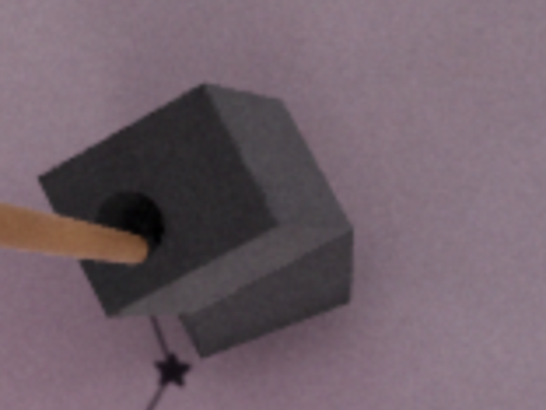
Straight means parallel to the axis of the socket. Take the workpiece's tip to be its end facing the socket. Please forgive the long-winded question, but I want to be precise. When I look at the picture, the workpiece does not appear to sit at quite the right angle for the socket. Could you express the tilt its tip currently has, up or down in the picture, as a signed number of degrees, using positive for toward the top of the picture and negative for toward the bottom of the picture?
-3°

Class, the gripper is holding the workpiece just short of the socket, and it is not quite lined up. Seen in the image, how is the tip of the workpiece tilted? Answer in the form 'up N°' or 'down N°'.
down 3°

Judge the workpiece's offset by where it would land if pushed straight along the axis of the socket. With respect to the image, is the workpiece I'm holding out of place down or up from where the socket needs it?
down

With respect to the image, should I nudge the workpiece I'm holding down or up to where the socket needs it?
up

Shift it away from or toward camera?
Away

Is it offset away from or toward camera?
Toward
